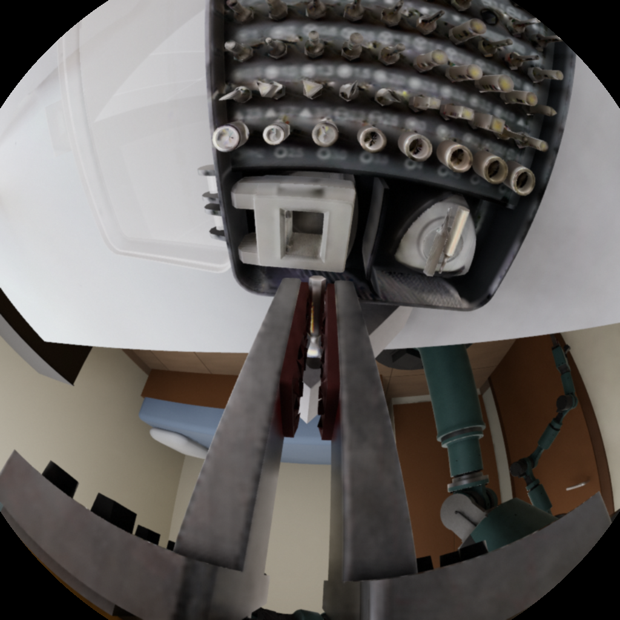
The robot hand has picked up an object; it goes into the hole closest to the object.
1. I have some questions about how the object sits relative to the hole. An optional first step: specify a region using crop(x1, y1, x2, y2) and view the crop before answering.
crop(220, 240, 370, 390)
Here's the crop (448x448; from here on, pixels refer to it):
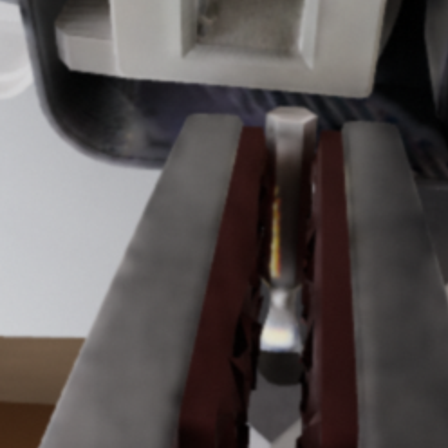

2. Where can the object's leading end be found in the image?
(280, 349)

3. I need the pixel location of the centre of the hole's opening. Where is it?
(284, 362)

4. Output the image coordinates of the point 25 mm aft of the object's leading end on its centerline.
(291, 136)

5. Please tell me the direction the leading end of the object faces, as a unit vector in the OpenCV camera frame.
[-0.03, 0.88, 0.48]

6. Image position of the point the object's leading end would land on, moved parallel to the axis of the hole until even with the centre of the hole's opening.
(278, 364)

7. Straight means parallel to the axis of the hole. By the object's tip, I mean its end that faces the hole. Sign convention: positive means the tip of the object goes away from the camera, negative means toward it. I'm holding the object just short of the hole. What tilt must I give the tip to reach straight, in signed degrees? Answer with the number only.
18.1

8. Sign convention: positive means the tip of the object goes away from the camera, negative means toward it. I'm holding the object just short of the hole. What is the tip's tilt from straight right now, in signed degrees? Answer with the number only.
-18.1

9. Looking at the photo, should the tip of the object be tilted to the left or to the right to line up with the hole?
To the left.

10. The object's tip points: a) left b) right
b

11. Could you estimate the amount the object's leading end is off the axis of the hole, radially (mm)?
1 mm
